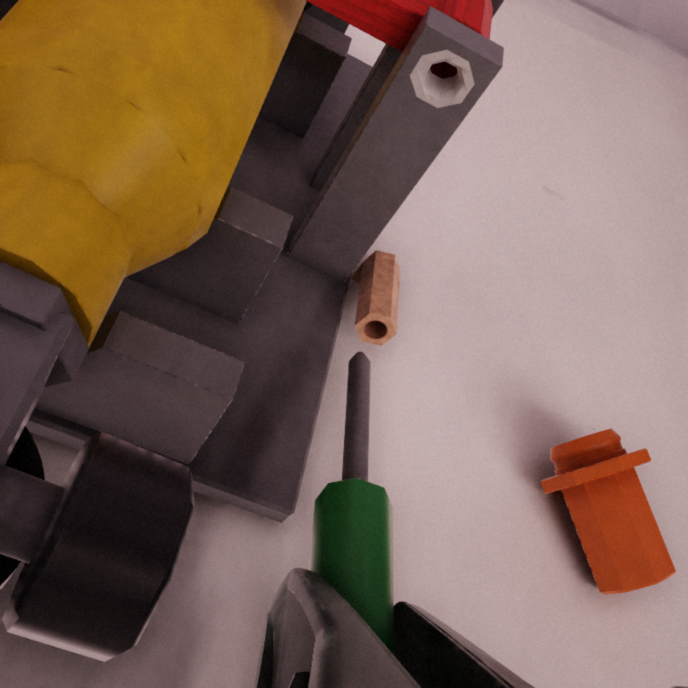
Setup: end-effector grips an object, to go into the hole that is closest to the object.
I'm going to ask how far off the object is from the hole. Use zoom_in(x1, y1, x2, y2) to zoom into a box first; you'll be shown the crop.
zoom_in(290, 260, 470, 440)
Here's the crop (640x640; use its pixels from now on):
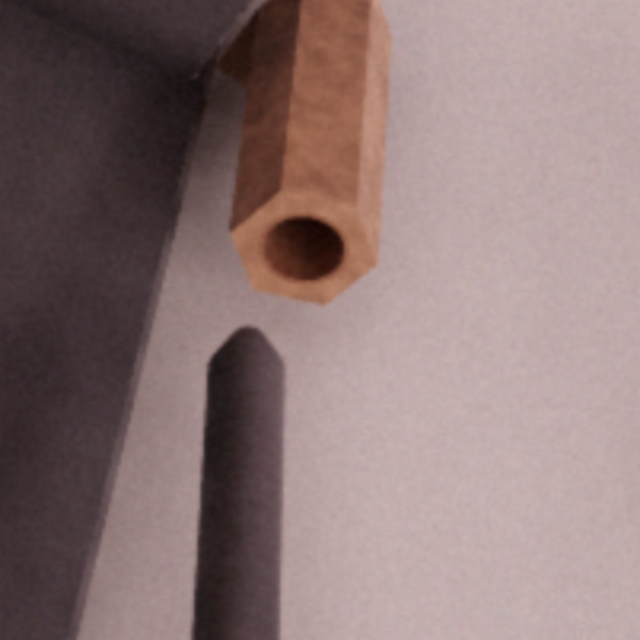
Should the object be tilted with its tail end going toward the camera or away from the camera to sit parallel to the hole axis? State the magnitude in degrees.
1 degree toward
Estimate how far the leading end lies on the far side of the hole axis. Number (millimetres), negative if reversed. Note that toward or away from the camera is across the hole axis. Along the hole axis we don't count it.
-1.8
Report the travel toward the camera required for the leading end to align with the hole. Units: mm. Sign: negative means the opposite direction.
-1.8
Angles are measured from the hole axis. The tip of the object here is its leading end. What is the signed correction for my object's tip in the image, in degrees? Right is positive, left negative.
3°
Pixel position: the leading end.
(248, 336)
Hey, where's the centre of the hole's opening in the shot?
(303, 249)
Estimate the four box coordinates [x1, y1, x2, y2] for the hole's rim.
[263, 217, 343, 280]
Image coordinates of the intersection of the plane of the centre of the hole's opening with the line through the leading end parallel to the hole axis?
(260, 227)
